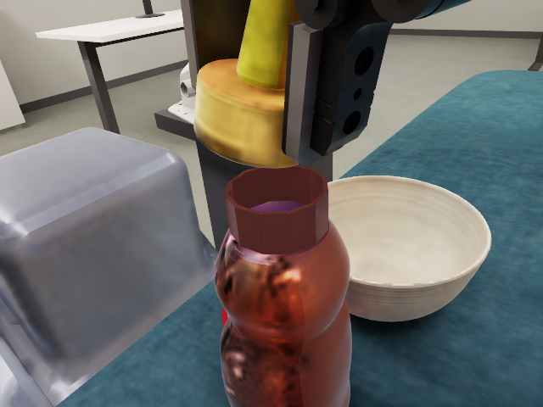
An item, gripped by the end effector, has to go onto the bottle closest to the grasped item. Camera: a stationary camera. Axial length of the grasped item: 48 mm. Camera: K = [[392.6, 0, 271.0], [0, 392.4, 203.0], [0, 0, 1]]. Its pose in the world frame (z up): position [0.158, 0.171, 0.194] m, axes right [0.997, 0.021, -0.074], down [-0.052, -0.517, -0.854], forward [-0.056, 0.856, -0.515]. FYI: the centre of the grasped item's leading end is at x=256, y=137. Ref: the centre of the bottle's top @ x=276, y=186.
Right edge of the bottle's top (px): x=327, y=181
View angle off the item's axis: 64°
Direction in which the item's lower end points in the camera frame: [-0.18, 0.80, 0.58]
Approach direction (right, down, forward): [0.07, 0.85, 0.51]
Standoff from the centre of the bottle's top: 15.7 mm
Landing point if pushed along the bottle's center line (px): x=260, y=179
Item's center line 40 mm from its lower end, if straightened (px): x=242, y=1

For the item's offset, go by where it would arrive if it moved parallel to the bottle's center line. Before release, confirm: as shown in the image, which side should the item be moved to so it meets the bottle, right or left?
Right

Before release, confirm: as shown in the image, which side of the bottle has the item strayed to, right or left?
Left

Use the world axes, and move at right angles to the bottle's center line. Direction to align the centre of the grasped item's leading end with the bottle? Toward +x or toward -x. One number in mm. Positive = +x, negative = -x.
5.6

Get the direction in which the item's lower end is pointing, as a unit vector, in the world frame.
[-0.25, 0.08, -0.96]

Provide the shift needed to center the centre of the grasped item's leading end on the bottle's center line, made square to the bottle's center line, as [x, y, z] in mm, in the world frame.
[5.6, -5.6, 0.0]

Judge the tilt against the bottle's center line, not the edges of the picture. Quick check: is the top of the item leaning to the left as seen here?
No.

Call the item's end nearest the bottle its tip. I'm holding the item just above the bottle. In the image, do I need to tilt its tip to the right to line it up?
Yes

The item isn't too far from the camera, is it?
Yes, it is.

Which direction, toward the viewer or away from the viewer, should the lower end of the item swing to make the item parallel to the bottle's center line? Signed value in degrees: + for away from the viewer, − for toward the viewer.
-6

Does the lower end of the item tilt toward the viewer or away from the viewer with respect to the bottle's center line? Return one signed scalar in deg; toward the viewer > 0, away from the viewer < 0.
-6

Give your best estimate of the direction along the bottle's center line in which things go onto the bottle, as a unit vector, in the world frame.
[0.00, 0.00, -1.00]

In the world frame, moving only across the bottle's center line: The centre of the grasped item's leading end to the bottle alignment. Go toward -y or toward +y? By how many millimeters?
-y, 5.6 mm
